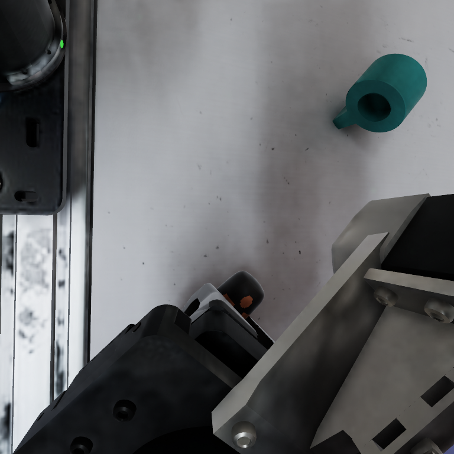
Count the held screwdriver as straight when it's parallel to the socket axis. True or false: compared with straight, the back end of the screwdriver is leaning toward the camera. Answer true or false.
false
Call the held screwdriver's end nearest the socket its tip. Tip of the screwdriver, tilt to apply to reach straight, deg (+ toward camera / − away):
-20.1°
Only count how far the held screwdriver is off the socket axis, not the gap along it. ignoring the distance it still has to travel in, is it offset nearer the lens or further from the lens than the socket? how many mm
nearer the lens, 15.3 mm
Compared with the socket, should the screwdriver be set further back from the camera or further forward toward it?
Further back
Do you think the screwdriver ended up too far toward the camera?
Yes
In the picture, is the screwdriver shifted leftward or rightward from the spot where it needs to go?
It's shifted rightward.
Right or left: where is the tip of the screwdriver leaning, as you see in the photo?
right
